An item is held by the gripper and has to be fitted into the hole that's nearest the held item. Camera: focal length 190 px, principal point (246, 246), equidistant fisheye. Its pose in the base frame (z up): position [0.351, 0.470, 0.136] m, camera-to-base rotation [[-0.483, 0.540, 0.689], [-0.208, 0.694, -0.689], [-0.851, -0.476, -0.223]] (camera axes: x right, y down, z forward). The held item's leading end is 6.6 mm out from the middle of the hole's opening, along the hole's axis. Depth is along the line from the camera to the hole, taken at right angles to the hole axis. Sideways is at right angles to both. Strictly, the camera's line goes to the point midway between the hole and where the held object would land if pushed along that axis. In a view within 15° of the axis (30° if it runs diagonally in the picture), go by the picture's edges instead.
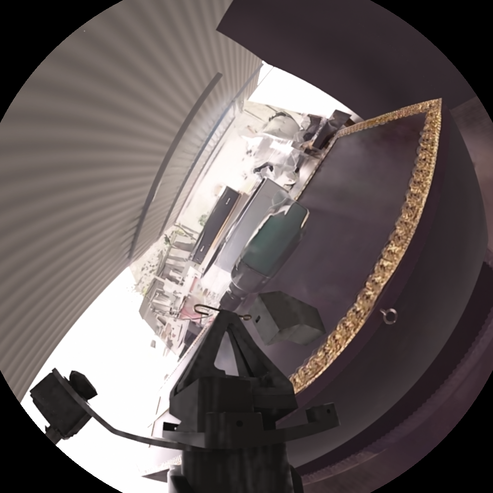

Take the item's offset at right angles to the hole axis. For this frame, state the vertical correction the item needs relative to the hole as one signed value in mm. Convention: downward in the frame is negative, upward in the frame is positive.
-2 mm
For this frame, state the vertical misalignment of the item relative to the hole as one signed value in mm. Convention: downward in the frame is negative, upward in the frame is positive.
+2 mm
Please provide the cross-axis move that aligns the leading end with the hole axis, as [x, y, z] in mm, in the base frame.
[0.3, 1.6, -1.0]
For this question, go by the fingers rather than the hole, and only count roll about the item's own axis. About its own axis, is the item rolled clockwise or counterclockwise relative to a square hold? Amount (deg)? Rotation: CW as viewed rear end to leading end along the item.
Can't tell exactly from this view: somewhere between 28.0° clockwise and 19.0° counterclockwise. A closer look or another angle would help.
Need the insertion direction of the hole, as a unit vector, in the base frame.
[-0.05, -0.51, -0.86]
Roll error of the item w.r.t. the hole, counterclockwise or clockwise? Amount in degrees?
Can't tell exactly from this view: probably between 22.0° clockwise and 24.0° counterclockwise. I'd look again from closer, or from another side.
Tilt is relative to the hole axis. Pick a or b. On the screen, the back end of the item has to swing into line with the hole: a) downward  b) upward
a
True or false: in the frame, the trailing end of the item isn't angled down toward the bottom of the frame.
True
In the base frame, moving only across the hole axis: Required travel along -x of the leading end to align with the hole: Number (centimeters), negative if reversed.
0.0
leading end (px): (251, 318)
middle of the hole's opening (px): (257, 319)
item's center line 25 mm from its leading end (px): (224, 312)
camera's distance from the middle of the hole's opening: 17.2 cm
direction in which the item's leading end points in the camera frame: [0.88, 0.34, 0.33]
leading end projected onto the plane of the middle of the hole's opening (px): (257, 317)
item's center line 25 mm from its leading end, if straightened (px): (224, 323)
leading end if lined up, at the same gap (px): (251, 320)
